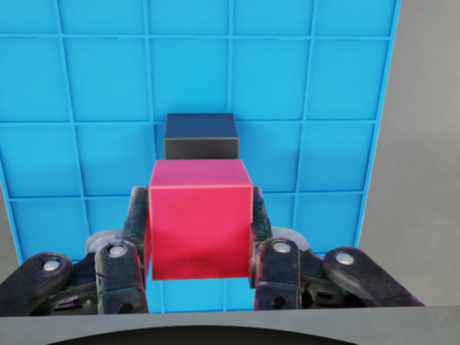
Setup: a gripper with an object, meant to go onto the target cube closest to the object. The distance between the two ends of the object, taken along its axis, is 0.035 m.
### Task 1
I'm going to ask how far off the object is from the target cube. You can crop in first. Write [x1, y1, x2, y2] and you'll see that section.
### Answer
[110, 60, 320, 270]
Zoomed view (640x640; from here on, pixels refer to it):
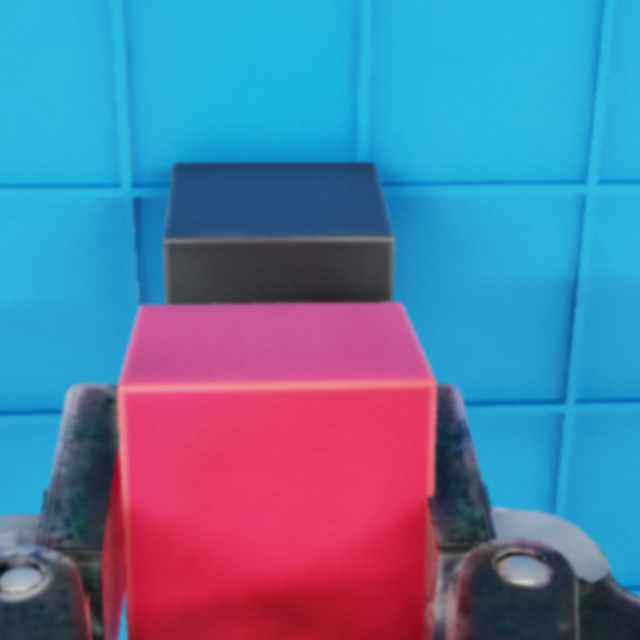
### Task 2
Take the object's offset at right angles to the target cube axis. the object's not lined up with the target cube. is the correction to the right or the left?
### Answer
to the right
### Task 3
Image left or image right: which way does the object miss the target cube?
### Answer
Image left
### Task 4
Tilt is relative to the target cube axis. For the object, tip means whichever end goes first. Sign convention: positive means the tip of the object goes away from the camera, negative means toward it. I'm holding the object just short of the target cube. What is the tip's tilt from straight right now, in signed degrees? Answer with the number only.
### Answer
10
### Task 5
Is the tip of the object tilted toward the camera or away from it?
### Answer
away
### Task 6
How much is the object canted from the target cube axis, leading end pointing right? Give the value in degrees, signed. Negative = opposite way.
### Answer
-1
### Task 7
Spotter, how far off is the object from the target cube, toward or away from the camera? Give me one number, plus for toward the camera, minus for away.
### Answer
+1.9 mm
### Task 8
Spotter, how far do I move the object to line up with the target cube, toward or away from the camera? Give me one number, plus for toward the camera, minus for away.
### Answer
-1.9 mm
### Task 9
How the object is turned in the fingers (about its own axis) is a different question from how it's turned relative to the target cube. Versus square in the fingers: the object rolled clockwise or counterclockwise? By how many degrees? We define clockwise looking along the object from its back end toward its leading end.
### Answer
0°
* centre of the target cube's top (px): (280,341)
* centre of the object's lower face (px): (272,426)
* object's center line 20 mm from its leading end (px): (276,481)
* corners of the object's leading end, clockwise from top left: (138,303), (402,301), (398,541), (147,547)
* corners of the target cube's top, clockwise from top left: (161,237), (396,236), (389,437), (169,441)
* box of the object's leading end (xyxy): [138, 301, 402, 547]
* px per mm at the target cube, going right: 6.4
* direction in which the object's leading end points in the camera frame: [-0.09, -0.28, 0.96]
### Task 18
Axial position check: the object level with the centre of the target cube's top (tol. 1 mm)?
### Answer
no
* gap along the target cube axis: 29.6 mm
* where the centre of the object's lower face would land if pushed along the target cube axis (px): (268,331)
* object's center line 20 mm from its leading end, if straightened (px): (276,507)
